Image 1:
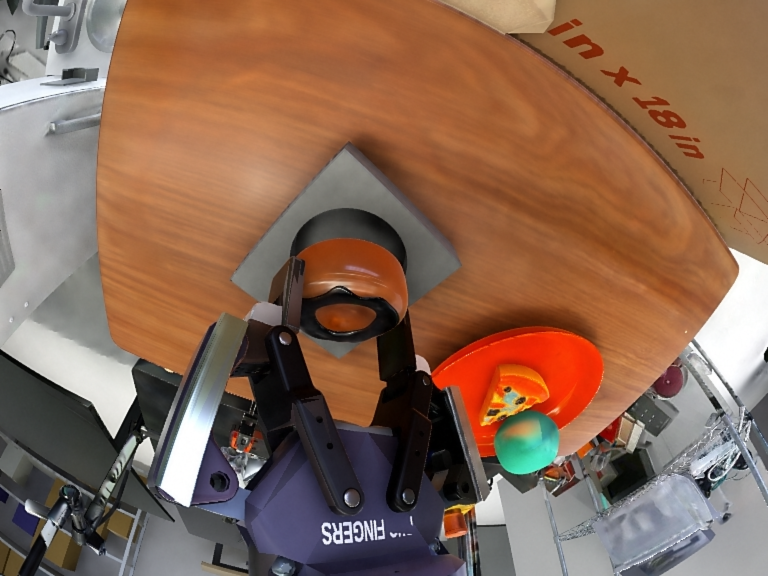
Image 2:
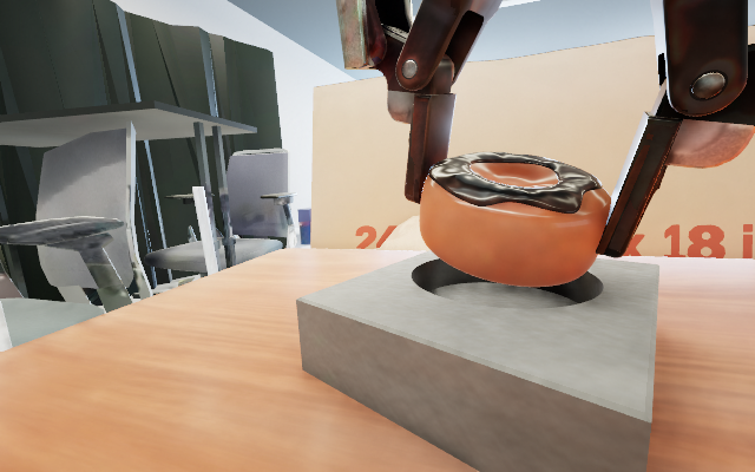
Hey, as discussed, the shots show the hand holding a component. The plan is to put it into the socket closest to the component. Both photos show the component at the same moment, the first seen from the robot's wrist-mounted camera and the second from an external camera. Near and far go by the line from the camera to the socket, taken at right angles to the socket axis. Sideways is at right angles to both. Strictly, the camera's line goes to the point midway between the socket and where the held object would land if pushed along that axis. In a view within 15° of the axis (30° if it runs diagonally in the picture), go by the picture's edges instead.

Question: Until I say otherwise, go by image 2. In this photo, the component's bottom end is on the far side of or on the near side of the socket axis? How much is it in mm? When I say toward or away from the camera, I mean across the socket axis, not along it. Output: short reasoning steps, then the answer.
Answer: Image 2: leading end at (499, 240), socket at (498, 274)
Image 1: leading end at (346, 276), socket at (347, 264)
Let g be the gap along the axis, d the offset away from image 2's camera, and s the offset to the right in image 2
s ≈ 0.1 mm
In image 2 it looks 12.6 mm out along the axis: 0.96 g + 0.29 d = 12.6
In image 1 it looks 6.4 mm out along the axis: 0.49 g - 0.84 d + 0.21 s = 6.4
Solving: g = 13.1 mm, d = 0.1 mm
So: Far side, 0.1 mm

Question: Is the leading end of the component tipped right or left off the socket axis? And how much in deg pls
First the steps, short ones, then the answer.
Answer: Leading end at (499, 240)
20 mm back along its center line: (511, 188)
If it were straight, that would be at (500, 185)
The difference has a component of 11.2 px right
At about 3.09 px/mm, that's 11.2 / 3.09 = 3.6 mm
Its back end leans asin(3.6 / 20) = 10° that way, so its leading end points left
So: Left, 10°

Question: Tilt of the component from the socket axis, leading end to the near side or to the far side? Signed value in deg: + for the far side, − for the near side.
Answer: 17
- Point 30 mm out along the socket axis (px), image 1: (342, 295)
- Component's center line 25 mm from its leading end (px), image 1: (345, 318)
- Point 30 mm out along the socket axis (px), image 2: (499, 193)
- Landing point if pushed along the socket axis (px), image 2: (498, 274)
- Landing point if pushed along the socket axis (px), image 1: (348, 264)
